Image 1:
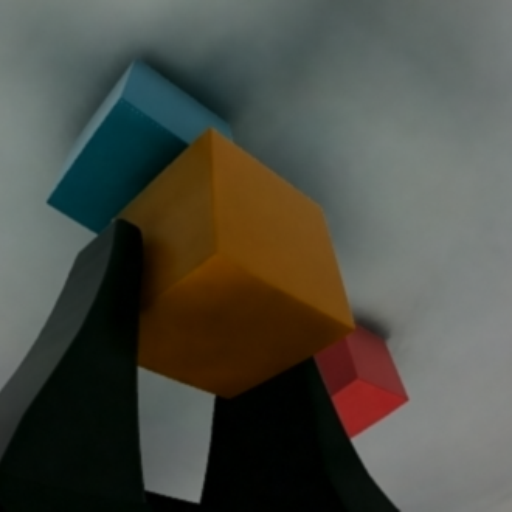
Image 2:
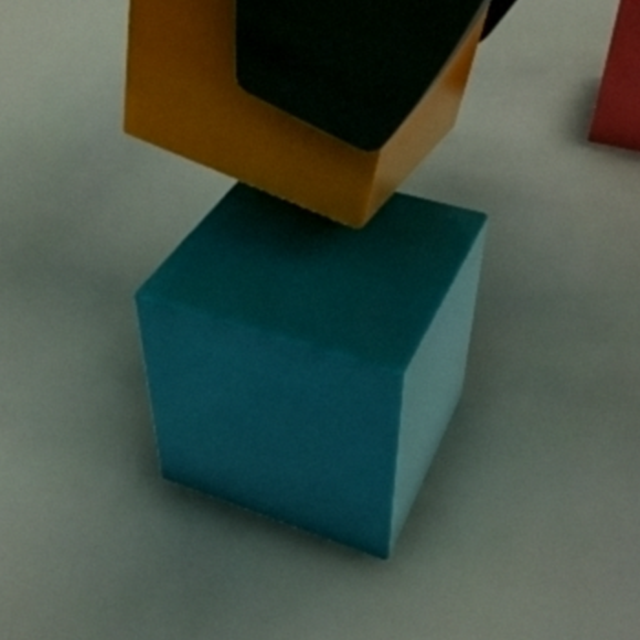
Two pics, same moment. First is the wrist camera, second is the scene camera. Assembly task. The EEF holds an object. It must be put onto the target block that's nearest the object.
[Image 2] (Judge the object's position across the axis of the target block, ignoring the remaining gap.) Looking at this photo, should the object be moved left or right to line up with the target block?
It should be moved right.
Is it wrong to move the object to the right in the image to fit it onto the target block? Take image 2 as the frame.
No
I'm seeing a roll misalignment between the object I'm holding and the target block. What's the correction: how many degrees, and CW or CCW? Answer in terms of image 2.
3° CCW
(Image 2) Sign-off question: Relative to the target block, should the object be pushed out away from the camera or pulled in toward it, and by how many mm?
In toward the camera, 20 mm
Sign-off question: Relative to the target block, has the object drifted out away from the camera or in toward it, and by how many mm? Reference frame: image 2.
Out away from the camera, 20 mm
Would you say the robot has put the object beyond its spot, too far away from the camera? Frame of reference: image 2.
Yes
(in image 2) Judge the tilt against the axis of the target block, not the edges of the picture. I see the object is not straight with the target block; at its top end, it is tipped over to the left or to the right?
It is tipped to the right.
